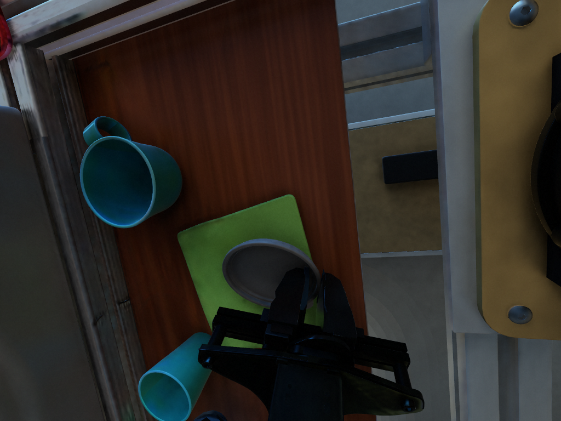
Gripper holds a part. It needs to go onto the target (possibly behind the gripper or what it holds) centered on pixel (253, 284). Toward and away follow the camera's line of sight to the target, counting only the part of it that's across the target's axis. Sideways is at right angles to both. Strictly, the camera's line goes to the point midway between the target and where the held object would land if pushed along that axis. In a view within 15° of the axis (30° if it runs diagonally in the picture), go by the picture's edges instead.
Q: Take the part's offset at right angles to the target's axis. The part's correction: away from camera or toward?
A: Away from the camera.
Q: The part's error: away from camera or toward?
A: Toward the camera.
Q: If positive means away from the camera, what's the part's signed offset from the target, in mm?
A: -25.7 mm
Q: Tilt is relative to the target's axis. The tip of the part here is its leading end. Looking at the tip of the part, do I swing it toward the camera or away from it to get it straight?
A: Away
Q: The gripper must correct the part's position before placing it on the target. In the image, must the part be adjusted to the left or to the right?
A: To the left
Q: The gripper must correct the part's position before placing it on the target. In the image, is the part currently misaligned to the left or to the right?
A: To the right
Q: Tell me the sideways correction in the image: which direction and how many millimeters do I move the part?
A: Left, 4.9 mm
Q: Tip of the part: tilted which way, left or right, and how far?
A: 18° to the left
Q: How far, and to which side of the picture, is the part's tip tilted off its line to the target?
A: 18° to the left
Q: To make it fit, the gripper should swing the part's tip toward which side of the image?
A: Right
